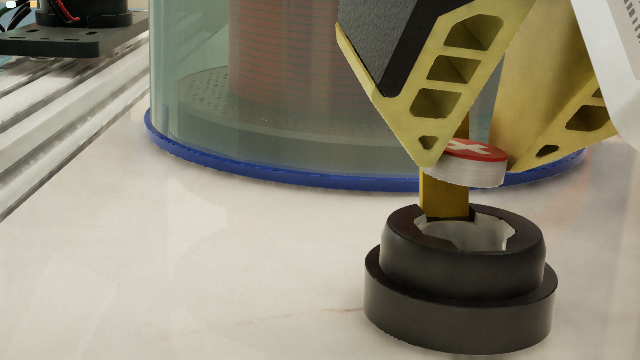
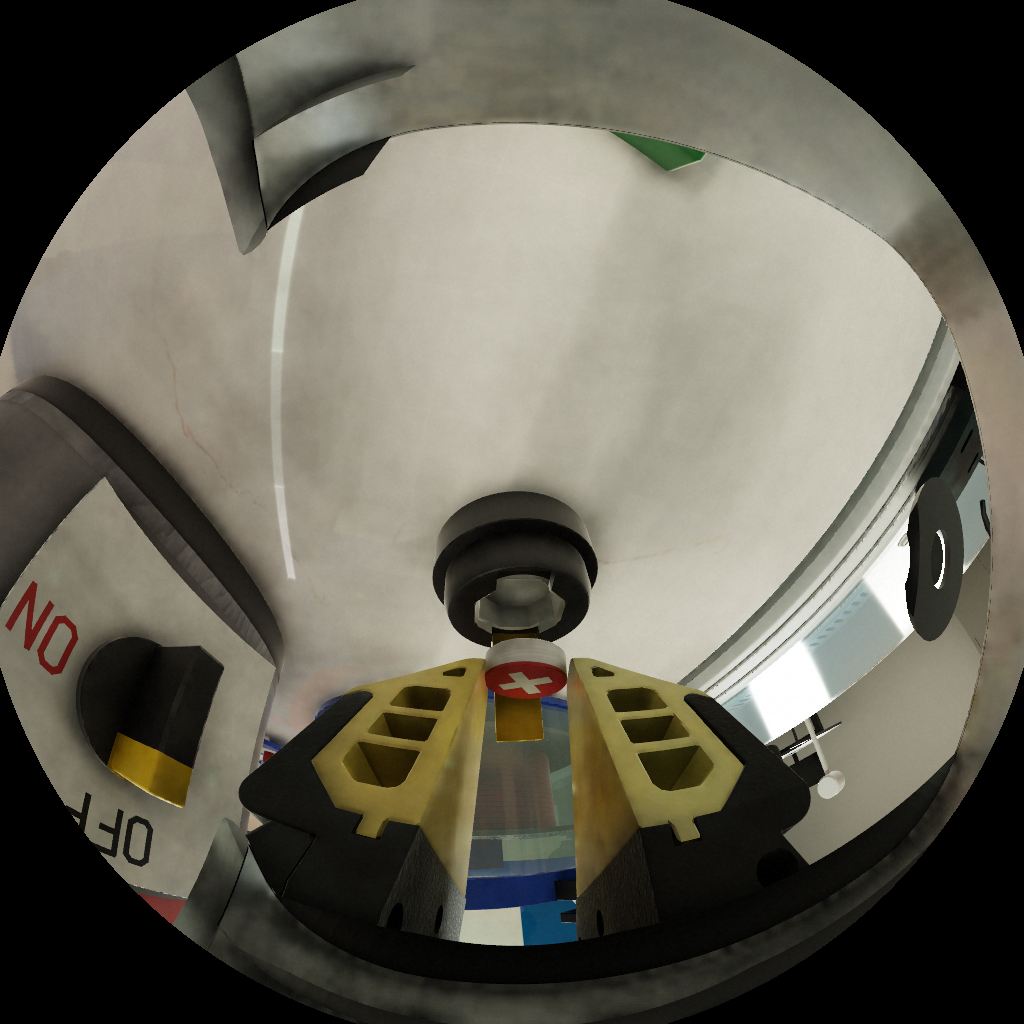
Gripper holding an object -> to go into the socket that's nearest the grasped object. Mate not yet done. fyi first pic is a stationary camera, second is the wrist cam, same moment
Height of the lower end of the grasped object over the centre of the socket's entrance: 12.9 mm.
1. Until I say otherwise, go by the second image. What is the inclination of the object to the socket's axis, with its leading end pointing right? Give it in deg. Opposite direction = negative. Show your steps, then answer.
Leading end at (525, 657)
10 mm back along its center line: (525, 690)
If it were straight, that would be at (529, 690)
The difference has a component of 4.1 px left
At about 3.87 px/mm, that's 4.1 / 3.87 = 1.1 mm
Its rear end leans asin(1.1 / 10) = 6° that way, so its leading end points right
=> 6
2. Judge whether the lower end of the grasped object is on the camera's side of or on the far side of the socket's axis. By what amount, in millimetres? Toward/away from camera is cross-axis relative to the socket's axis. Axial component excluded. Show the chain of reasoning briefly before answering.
The second image: leading end at (525, 657), socket at (520, 610)
The first image: leading end at (461, 175), socket at (466, 227)
Let g be the gap along the axis, d the offset away from the second image's camera, and s the offset to the right in the second image
s ≈ 0.1 mm
In the second image it looks 13.4 mm out along the axis: 0.81 g + 0.59 d = 13.4
In the first image it looks -2.7 mm across the axis (right is positive): -0.53 d - 0.85 s = -2.7
Solving: g = 12.9 mm, d = 4.9 mm
=> Far side, 4.9 mm
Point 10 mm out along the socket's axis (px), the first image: (470, 191)
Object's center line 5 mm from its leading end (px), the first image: (464, 157)
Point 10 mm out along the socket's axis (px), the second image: (523, 639)
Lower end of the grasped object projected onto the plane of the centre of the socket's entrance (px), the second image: (521, 620)
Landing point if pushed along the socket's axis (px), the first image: (457, 221)
